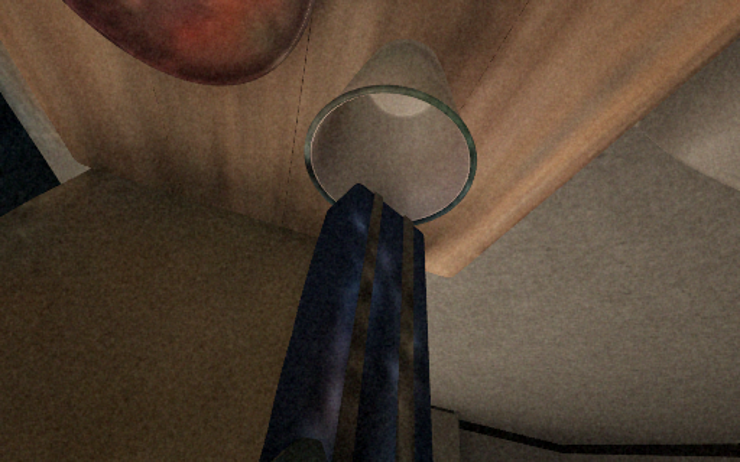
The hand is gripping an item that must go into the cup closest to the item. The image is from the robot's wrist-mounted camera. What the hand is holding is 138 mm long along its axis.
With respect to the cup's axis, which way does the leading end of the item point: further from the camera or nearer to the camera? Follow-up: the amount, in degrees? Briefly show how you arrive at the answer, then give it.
Leading end at [377, 220]
50 mm back along its center line: [368, 286]
If it were straight, that would be at [364, 292]
The difference has a component of 6.2 px nearer to the camera
At about 0.93 px/mm, that's 6.2 / 0.93 = 6.7 mm
Its rear end leans asin(6.7 / 50) = 8° that way, so its leading end points further from the camera
Final answer: Further, 8°

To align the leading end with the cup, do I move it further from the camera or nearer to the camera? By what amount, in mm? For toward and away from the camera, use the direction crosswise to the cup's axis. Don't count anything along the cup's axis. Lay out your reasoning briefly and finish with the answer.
Leading end at [377, 220], cup at [386, 172]
Gap along the axis ≈ 21.9 mm
Pushed straight in, it lands at [381, 196]
Its miss has a component of 24.2 px further from the camera
Scale that way ≈ 1.17 px/mm
Offset = 24.2 / 1.17 = 20.7 mm
Final answer: Nearer, 20.7 mm

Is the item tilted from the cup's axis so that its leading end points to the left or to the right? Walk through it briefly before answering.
Leading end at [377, 220]
50 mm back along its center line: [368, 286]
If it were straight, that would be at [364, 292]
The difference has a component of 3.0 px to the right
At about 1.96 px/mm, that's 3.0 / 1.96 = 1.5 mm
Its rear end leans asin(1.5 / 50) = 2° that way, so its leading end points to the left
Final answer: Left
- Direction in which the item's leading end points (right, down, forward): [0.11, -0.68, 0.73]
